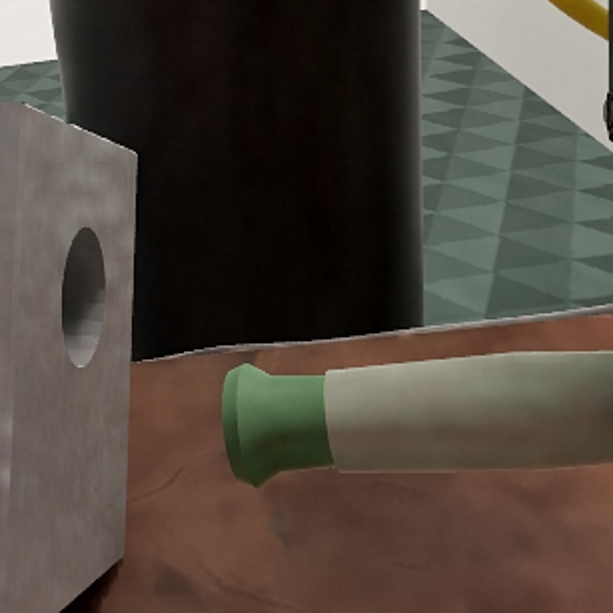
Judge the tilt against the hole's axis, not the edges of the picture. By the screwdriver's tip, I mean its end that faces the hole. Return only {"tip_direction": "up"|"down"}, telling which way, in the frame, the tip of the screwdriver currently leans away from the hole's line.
{"tip_direction": "down"}
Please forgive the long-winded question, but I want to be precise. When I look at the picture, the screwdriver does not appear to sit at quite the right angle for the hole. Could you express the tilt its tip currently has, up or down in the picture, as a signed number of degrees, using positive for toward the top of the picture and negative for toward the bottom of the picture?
-8°
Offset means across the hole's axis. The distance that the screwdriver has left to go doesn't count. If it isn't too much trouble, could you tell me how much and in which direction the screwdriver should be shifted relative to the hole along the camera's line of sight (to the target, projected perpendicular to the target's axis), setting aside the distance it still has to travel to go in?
2.1 mm away from the camera
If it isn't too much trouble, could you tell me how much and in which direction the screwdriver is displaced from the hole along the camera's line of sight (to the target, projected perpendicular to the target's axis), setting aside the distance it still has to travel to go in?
2.1 mm toward the camera
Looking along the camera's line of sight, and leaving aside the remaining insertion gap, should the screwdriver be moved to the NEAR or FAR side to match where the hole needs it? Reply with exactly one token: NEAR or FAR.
FAR
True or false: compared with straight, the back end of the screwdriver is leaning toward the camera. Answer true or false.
true
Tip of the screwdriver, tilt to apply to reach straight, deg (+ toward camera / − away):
4°
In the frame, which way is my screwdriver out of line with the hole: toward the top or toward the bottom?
bottom
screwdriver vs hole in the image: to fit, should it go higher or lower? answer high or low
high
